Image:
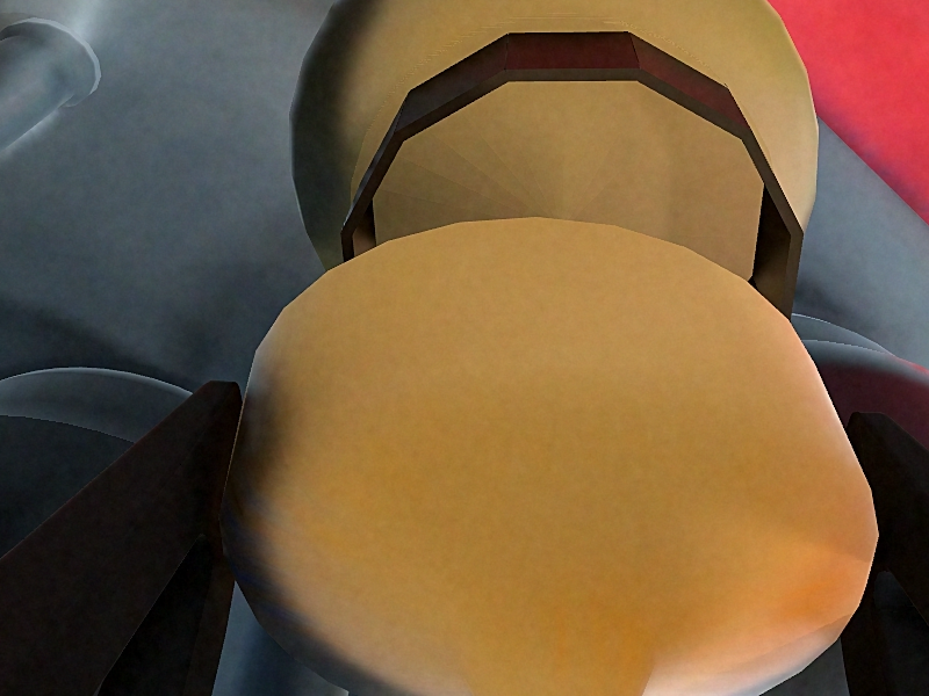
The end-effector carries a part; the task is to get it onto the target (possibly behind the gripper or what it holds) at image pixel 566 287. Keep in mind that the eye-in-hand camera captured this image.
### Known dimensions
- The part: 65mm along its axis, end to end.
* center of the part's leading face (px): (531, 443)
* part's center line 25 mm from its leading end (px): (535, 669)
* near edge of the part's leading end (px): (522, 215)
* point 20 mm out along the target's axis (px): (572, 386)
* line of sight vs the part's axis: 51°
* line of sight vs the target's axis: 30°
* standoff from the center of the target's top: 18 mm
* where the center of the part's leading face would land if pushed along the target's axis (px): (532, 347)
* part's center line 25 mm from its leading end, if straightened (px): (530, 636)
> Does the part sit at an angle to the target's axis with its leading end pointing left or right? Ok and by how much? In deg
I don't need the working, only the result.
left, 1°
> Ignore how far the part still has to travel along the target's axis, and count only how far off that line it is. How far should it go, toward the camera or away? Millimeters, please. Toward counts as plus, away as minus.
+9 mm
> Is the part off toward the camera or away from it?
away
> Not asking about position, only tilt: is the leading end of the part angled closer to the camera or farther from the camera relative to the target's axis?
closer
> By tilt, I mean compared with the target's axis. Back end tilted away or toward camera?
away
